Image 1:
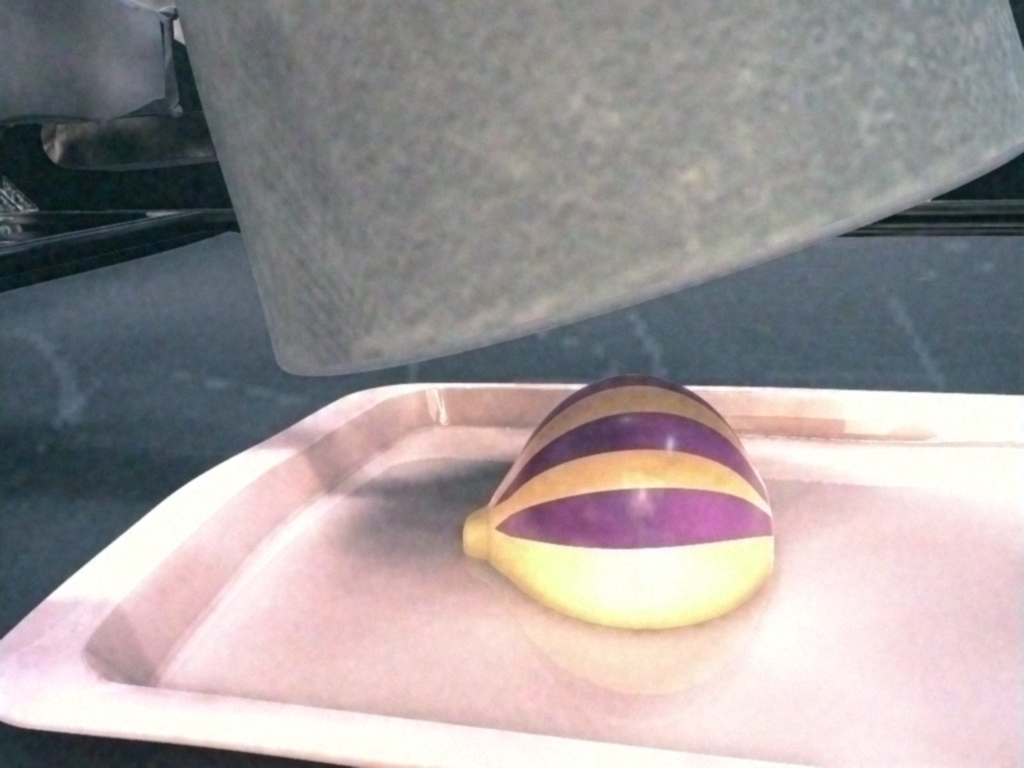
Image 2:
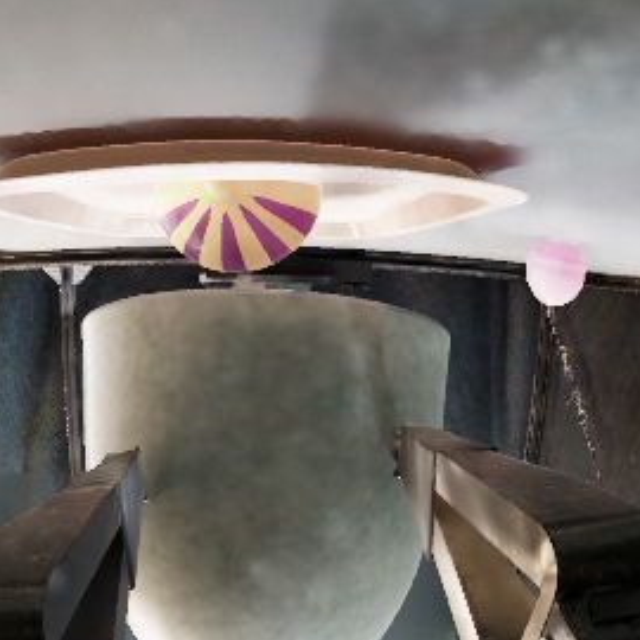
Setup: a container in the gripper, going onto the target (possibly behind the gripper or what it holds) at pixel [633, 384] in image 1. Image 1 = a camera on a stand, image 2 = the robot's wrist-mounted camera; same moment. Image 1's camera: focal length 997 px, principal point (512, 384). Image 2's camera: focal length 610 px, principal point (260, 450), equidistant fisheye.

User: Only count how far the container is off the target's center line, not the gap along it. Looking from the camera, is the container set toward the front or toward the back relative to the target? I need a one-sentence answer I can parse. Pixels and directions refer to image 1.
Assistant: It is set toward the back.
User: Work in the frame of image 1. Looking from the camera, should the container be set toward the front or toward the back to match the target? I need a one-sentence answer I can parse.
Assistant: It should be set toward the front.
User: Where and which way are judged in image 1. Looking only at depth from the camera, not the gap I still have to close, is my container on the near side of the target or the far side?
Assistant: It's on the far side.
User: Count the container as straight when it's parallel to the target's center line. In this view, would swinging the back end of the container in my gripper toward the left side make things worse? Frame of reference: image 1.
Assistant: Yes
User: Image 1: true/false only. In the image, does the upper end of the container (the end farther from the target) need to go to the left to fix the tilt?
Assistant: false
